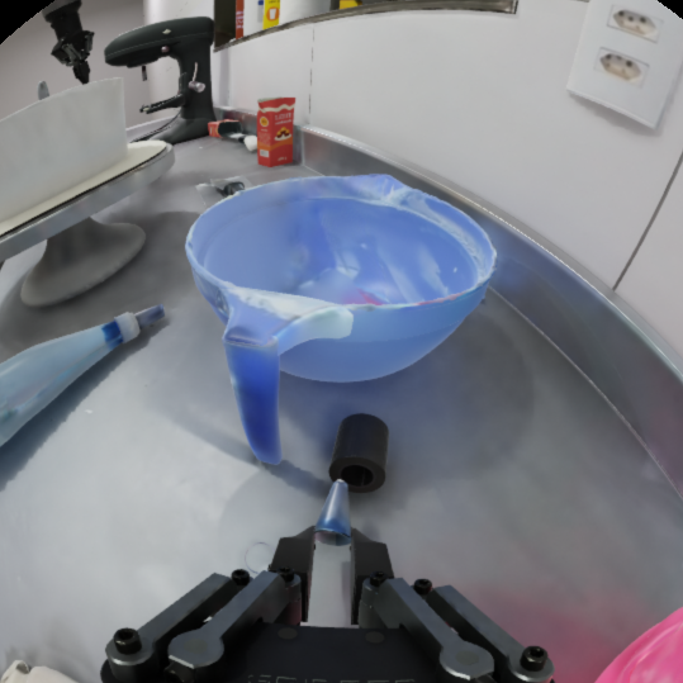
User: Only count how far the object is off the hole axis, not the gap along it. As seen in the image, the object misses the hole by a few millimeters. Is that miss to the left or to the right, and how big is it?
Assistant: To the left, 7 mm

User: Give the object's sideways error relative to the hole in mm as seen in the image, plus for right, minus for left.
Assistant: -7 mm

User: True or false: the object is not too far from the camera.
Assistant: True

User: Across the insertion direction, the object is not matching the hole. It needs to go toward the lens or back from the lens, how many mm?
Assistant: Back from the lens, 7 mm.

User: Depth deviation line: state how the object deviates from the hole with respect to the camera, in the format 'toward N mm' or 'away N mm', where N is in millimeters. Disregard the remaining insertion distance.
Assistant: toward 7 mm

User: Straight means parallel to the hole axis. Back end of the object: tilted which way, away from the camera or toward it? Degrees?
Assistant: Away from the camera, 8°

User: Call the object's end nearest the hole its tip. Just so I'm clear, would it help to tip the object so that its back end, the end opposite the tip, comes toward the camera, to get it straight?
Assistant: Yes

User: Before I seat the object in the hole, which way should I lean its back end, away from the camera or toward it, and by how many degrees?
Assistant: Toward the camera, by 8 degrees.
